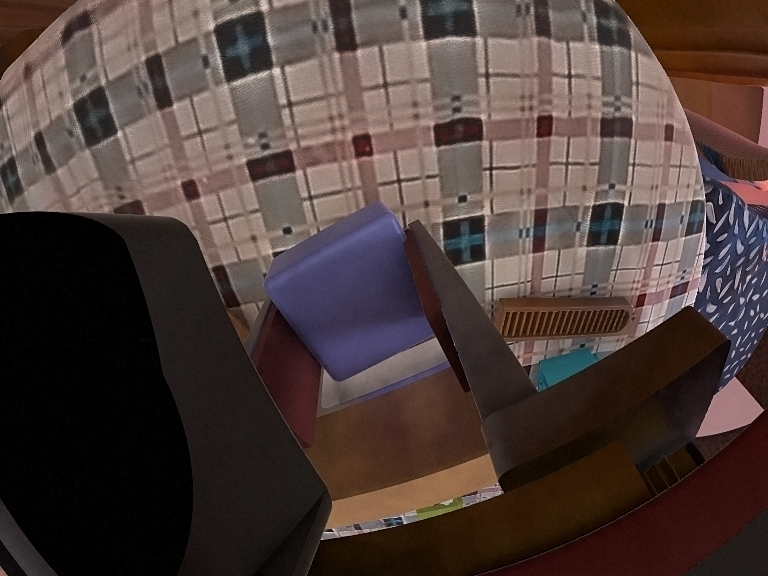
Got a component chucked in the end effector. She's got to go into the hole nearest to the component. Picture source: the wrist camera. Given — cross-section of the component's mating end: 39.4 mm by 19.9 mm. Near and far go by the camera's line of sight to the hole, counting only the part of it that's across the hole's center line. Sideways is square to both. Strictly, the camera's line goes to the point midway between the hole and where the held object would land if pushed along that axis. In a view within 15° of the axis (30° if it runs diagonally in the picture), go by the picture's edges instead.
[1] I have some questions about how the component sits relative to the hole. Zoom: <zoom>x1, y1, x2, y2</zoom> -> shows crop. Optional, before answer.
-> <zoom>280, 160, 540, 420</zoom>
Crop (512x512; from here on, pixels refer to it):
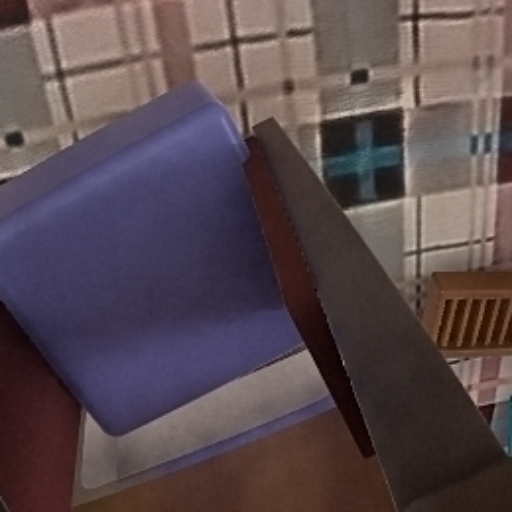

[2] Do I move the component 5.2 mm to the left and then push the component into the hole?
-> Not yet. Roll the component 7° clockwise, as seen from its tail end. Then make that move, and slide it straight in.

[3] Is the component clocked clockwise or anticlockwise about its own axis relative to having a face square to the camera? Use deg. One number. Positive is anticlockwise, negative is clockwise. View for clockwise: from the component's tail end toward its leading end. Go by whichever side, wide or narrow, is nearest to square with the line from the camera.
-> -7

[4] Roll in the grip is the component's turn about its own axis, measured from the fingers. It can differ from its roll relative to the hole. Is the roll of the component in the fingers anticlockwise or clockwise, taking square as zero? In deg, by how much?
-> Anticlockwise, 8°

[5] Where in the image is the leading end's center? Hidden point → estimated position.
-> [210, 357]

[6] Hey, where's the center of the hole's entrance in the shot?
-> [197, 393]

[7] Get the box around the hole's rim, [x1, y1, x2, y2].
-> [80, 297, 338, 493]

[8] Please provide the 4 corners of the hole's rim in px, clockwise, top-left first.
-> [88, 391], [305, 297], [338, 391], [80, 493]

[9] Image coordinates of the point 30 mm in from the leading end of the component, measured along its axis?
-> [120, 209]

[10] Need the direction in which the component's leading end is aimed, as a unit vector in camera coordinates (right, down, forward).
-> [0.44, 0.78, 0.45]

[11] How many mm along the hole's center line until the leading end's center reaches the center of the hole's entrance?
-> 4.5 mm

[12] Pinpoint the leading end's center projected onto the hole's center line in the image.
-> [185, 375]

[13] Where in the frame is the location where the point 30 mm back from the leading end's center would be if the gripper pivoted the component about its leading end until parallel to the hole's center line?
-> [119, 212]

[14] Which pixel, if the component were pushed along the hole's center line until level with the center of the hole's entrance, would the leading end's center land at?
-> [222, 375]
